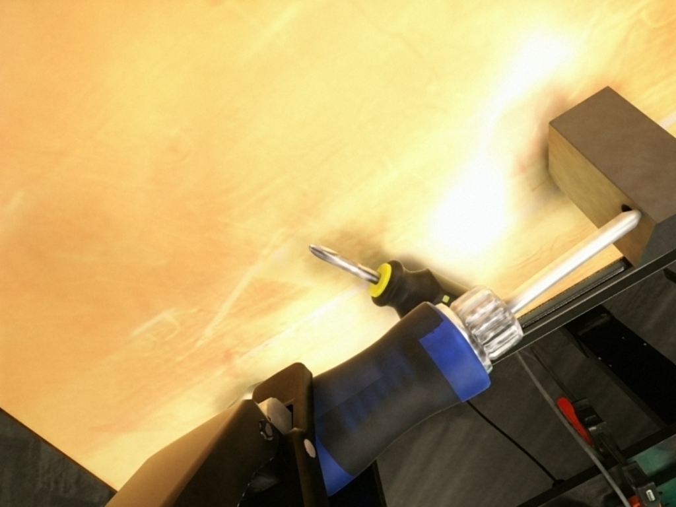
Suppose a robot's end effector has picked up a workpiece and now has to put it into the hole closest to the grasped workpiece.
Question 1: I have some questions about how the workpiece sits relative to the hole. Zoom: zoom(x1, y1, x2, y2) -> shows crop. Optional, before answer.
zoom(516, 150, 676, 310)
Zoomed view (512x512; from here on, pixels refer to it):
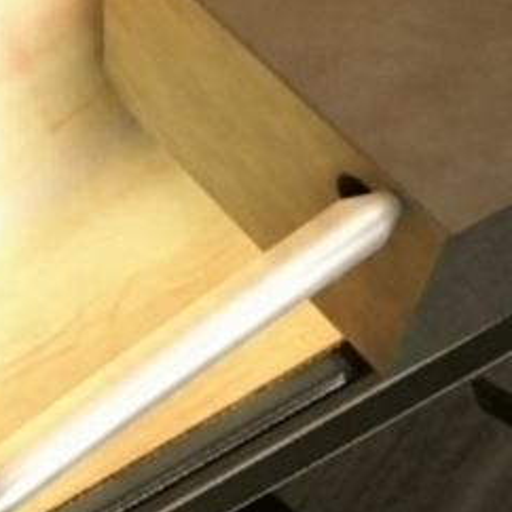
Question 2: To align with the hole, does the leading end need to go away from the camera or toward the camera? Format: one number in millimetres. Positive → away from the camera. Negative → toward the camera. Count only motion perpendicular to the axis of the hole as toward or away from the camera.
7
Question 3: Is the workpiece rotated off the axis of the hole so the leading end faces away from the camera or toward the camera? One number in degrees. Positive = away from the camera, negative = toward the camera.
7
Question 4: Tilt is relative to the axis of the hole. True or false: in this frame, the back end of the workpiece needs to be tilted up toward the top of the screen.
True
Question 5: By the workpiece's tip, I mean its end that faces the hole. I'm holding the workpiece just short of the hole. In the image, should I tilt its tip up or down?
Down
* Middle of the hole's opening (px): [362, 203]
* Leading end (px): [390, 201]
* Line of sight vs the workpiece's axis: 60 deg
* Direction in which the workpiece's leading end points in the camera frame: [0.82, -0.58, -0.02]
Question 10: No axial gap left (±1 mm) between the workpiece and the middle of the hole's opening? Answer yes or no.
Yes
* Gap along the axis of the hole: 0 mm
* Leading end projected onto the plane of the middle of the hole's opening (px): [393, 200]
